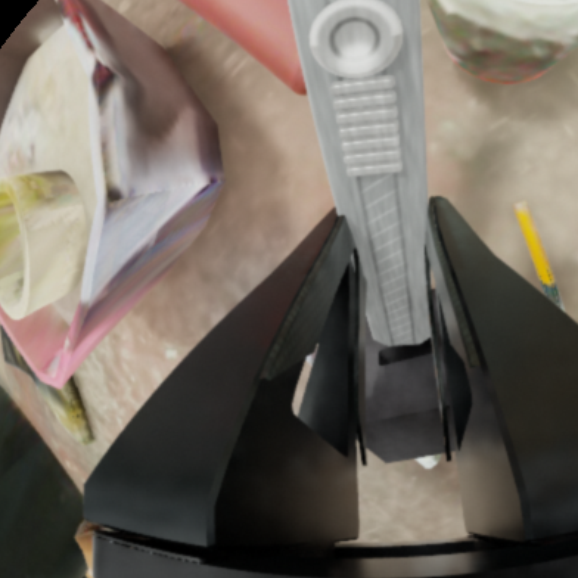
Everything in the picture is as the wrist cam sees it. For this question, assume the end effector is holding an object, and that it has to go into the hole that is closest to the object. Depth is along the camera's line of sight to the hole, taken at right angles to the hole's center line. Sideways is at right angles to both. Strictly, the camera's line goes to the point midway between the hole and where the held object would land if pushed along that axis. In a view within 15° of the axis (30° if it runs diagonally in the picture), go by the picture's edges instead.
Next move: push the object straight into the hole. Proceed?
Not yet. Swing the object's back end 11.0° left and 13.3° to the far side, pivoting on its leading end. Roll it 2.6° counterclockwise, as seen from its back end. Shift the object 1 mm left and 3 mm to the near side. Then slide it straight in.
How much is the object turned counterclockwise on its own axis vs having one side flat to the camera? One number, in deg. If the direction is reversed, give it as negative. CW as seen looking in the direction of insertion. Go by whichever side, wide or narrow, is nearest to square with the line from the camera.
-6.4
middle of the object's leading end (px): (403, 339)
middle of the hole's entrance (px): (406, 351)
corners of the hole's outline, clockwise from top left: (378, 350), (434, 335), (436, 352), (378, 366)
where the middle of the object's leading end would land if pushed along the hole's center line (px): (407, 344)
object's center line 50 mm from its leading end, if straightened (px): (340, 230)
